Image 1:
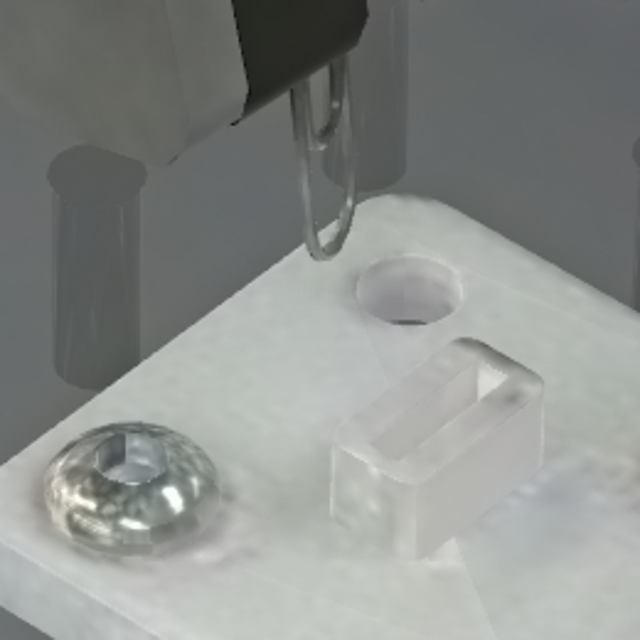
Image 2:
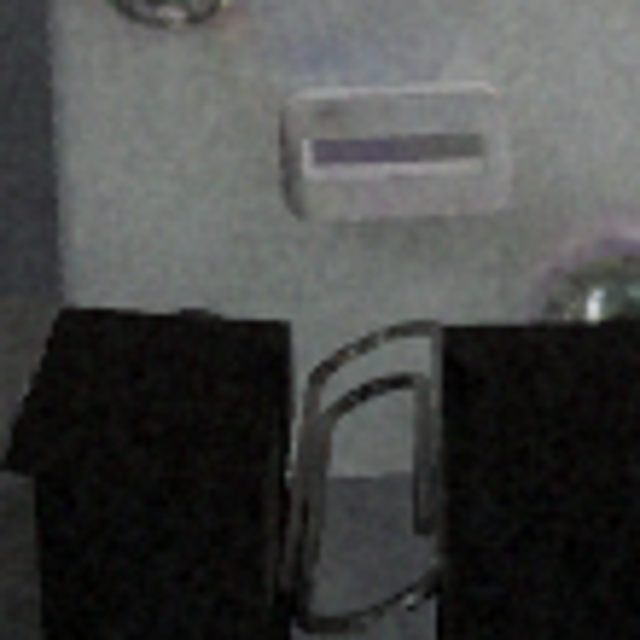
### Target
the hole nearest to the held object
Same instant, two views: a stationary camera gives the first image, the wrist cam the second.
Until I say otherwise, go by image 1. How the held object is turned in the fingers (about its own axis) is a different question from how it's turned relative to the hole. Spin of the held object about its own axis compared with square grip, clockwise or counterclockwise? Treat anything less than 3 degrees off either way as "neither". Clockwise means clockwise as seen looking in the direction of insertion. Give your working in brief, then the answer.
Across its leading end, its midline runs from x=328, y=250 to x=342, y=252
Square in the fingers, that would run from x=330, y=248 to x=341, y=254
So it's rolled about 25° counterclockwise
=> Counterclockwise
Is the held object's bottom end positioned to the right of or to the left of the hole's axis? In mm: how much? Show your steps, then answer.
Leading end at x=335, y=251, hole at x=438, y=408
Gap along the axis ≈ 5.9 mm
Pushed straight in, it lands at x=334, y=328
Its miss has a component of 106.3 px left
Scale that way ≈ 17.37 px/mm
Offset = 106.3 / 17.37 = 6.1 mm
=> Left, 6.1 mm
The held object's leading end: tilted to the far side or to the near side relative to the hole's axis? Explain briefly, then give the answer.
If it were straight, the held object would be seen about 49° from end-on
It's seen about 55° from end-on
Its back end leans 55 - 49 = 6° to the far side, so its leading end points to the near side
=> Near side
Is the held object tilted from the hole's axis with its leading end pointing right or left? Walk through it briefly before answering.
Leading end at x=335, y=251
10 mm back along its center line: x=322, y=108
If it were straight, that would be at x=338, y=118
The difference has a component of 16.2 px left
At about 17.57 px/mm, that's 16.2 / 17.57 = 0.9 mm
Its back end leans asin(0.9 / 10) = 5° that way, so its leading end points right
=> Right
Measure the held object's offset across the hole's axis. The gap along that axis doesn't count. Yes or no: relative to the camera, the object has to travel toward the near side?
Yes
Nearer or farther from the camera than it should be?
farther
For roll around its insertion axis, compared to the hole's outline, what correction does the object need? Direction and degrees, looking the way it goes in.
Clockwise 21°
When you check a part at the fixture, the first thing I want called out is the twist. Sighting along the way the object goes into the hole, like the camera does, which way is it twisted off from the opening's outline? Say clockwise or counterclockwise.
counterclockwise
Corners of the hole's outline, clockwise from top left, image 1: x=368, y=441, x=478, y=358, x=508, y=375, x=398, y=459
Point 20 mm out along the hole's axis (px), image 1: x=446, y=142
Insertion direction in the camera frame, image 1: [0.00, 0.74, 0.67]
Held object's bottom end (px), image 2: x=379, y=335
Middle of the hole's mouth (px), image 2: x=394, y=156
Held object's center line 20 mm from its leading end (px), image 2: x=369, y=479
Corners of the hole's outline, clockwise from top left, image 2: x=304, y=139, x=482, y=131, x=485, y=171, x=306, y=180
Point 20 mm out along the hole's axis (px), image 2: x=389, y=205
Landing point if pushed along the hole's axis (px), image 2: x=381, y=315
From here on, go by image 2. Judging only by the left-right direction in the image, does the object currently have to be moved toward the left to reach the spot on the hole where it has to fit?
No
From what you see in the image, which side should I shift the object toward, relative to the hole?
The right
